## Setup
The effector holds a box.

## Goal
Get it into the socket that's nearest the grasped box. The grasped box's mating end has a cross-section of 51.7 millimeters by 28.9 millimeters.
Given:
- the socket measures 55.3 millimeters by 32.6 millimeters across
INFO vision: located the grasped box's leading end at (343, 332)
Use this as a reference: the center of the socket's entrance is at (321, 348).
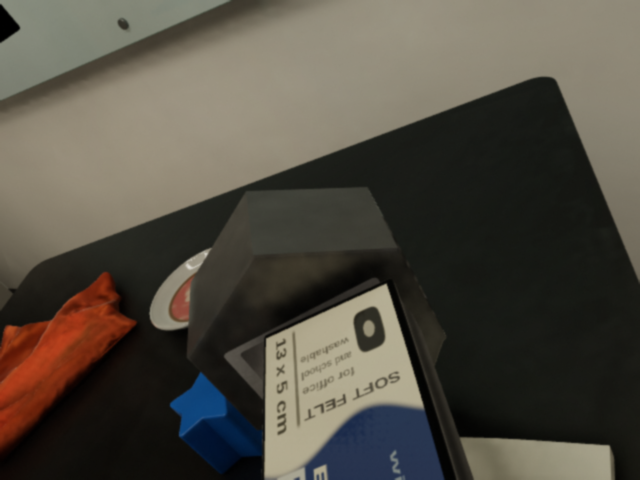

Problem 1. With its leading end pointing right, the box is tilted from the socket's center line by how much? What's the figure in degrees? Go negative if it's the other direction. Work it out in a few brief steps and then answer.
Leading end at (343, 332)
50 mm back along its center line: (362, 442)
If it were straight, that would be at (375, 444)
The difference has a component of 12.6 px left
At about 3.4 px/mm, that's 12.6 / 3.4 = 3.7 mm
Its back end leans asin(3.7 / 50) = 4° that way, so its leading end points right
Answer: +4
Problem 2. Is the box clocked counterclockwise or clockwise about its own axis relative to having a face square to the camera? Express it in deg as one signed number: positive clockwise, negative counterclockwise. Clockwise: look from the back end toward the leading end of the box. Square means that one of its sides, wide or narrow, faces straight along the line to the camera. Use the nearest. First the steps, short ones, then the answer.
Across its leading end, its midline runs from (281, 360) to (407, 304)
Square to the camera, that would run from (274, 344) to (412, 321)
So it's rolled about 18° counterclockwise
Answer: -18
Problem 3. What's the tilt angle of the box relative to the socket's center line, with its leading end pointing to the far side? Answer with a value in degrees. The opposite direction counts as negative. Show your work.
Leading end at (343, 332)
50 mm back along its center line: (362, 442)
If it were straight, that would be at (375, 444)
The difference has a component of 4.8 px to the near side
At about 2.16 px/mm, that's 4.8 / 2.16 = 2.2 mm
Its back end leans asin(2.2 / 50) = 3° that way, so its leading end points to the far side
Answer: +3
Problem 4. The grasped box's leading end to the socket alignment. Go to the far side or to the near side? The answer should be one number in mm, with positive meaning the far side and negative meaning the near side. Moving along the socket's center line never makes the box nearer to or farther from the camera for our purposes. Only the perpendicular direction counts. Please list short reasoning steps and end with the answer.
Leading end at (343, 332), socket at (321, 348)
Gap along the axis ≈ 8.6 mm
Pushed straight in, it lands at (339, 318)
Its miss has a component of 24.5 px to the near side
Scale that way ≈ 1.94 px/mm
Offset = 24.5 / 1.94 = 12.6 mm
Answer: +12.6
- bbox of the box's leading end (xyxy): [262, 275, 422, 384]
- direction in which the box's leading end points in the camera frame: [-0.08, -0.51, 0.86]
